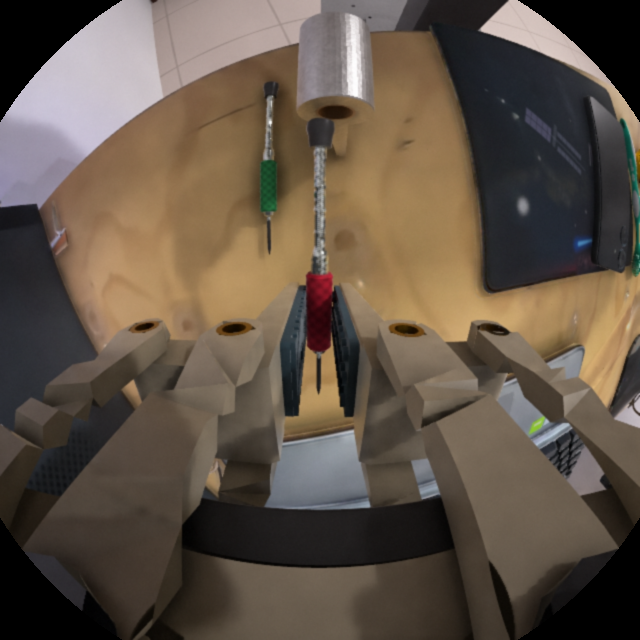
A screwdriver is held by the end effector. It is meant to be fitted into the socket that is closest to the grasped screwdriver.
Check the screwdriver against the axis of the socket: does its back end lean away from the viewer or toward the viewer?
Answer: away
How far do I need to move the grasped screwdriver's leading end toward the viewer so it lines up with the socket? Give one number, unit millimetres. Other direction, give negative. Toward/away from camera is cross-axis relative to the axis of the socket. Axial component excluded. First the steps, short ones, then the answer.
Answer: Leading end at (320, 121), socket at (335, 112)
Gap along the axis ≈ 5.6 mm
Pushed straight in, it lands at (320, 107)
Its miss has a component of 4.8 px toward the viewer
Scale that way ≈ 1.14 px/mm
Offset = 4.8 / 1.14 = 4.2 mm
Answer: -4.2
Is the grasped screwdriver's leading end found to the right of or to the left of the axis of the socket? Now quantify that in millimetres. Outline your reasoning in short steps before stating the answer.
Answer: Leading end at (320, 121), socket at (335, 112)
Gap along the axis ≈ 5.6 mm
Pushed straight in, it lands at (320, 107)
Its miss has a component of 14.8 px to the left
Scale that way ≈ 2.92 px/mm
Offset = 14.8 / 2.92 = 5.1 mm
Answer: left, 5.1 mm
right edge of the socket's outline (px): (353, 113)
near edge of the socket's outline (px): (336, 105)
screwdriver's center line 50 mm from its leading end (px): (319, 261)
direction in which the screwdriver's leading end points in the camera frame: [0.01, -0.91, -0.41]
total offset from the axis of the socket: 6.6 mm
